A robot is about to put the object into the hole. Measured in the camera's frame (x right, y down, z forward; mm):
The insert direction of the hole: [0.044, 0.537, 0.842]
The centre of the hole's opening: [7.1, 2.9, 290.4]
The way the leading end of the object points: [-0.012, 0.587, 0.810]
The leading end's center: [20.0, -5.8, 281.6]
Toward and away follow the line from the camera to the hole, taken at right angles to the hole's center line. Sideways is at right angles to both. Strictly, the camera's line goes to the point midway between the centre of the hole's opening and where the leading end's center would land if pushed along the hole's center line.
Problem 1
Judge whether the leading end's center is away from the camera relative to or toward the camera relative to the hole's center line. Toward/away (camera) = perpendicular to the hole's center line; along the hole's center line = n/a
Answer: Away

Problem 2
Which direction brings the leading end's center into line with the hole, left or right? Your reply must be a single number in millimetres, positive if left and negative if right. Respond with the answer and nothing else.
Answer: 13

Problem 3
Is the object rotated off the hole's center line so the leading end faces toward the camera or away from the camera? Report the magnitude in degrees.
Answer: Toward, 3 deg

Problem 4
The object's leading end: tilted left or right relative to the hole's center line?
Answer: Left
